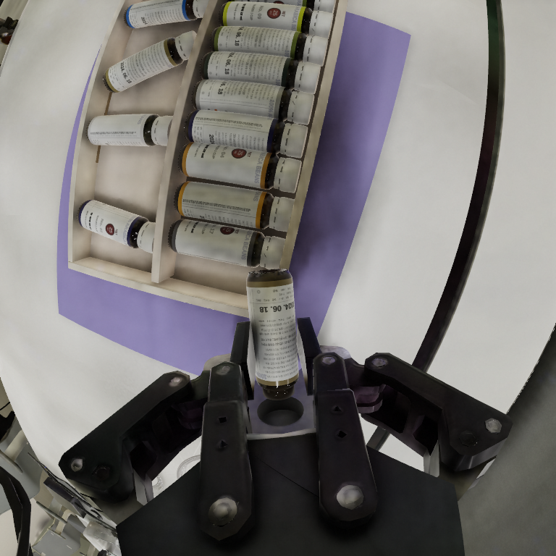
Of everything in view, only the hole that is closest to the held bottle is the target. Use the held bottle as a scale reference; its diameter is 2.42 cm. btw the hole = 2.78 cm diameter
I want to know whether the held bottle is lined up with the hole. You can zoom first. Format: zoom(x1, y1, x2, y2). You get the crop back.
zoom(170, 200, 430, 460)
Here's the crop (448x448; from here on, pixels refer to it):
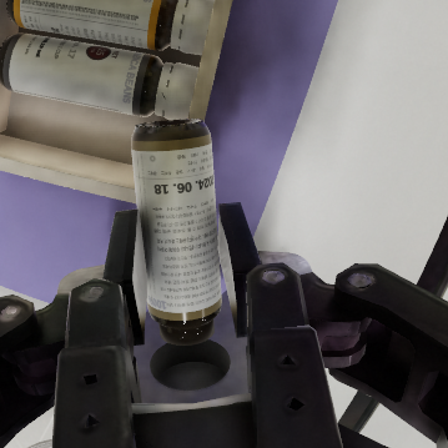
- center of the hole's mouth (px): (190, 362)
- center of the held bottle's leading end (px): (187, 331)
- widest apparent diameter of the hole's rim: 81 px
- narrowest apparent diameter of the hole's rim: 53 px
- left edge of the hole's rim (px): (149, 365)
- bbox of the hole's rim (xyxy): [149, 337, 230, 390]
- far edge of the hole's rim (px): (187, 337)
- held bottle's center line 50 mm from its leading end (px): (174, 187)
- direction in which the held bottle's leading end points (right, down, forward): [0.08, 0.99, 0.11]
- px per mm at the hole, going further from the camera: 1.9
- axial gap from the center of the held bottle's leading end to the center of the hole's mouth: 12.7 mm
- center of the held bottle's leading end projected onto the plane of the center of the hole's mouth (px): (189, 359)
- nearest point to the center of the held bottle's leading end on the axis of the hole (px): (187, 335)
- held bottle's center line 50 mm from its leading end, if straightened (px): (175, 196)
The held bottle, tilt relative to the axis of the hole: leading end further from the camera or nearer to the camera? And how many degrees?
nearer, 10°
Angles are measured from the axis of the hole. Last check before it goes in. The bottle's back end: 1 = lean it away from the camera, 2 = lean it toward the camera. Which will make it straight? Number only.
2
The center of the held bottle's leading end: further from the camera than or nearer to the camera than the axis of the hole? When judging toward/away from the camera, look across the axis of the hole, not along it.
further
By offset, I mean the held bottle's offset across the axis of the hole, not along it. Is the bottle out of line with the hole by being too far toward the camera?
No
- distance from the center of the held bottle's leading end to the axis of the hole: 1.8 mm
